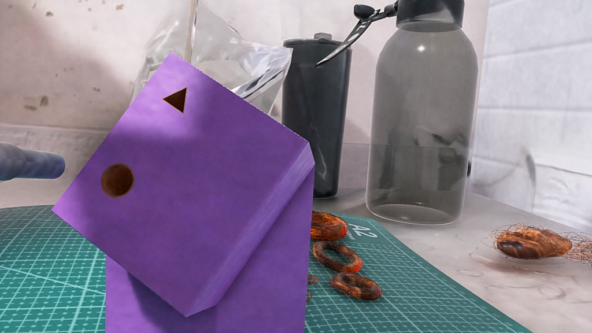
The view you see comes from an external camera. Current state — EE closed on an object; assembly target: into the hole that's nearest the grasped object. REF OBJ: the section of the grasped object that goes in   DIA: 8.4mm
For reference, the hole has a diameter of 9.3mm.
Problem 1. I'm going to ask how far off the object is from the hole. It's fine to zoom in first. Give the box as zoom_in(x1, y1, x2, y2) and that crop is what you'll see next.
zoom_in(0, 80, 200, 280)
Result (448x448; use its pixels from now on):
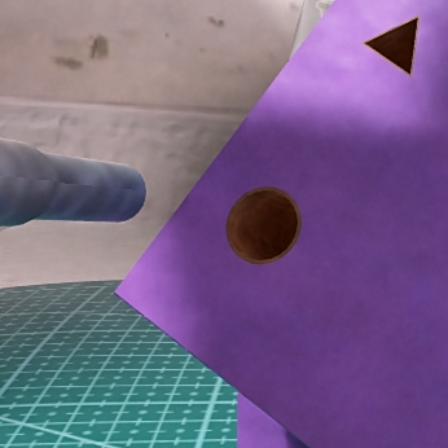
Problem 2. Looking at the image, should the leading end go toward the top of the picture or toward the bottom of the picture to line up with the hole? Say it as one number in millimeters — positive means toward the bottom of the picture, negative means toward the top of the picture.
-1.4
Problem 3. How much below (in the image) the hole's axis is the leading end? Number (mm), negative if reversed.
1.4
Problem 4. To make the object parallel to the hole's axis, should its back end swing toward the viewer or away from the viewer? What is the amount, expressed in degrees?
away, 2°
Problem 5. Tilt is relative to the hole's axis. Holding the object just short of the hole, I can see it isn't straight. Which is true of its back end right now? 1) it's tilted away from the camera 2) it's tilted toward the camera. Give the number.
2
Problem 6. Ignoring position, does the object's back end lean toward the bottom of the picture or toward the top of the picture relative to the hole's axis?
down
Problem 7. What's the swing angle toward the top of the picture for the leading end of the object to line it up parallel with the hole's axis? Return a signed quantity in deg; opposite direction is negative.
-7
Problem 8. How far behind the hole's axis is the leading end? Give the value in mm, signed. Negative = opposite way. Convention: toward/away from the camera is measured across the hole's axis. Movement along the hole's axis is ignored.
3.9
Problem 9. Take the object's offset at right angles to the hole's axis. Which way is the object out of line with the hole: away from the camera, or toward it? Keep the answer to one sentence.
It is out of line away from the camera.
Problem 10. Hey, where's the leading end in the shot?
[123, 193]
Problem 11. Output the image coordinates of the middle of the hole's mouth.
[263, 225]
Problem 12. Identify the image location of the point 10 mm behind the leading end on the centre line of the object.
[62, 188]
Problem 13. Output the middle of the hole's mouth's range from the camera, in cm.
14.6 cm
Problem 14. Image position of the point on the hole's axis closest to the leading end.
[159, 191]
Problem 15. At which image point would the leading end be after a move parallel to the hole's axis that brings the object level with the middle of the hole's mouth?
[233, 226]
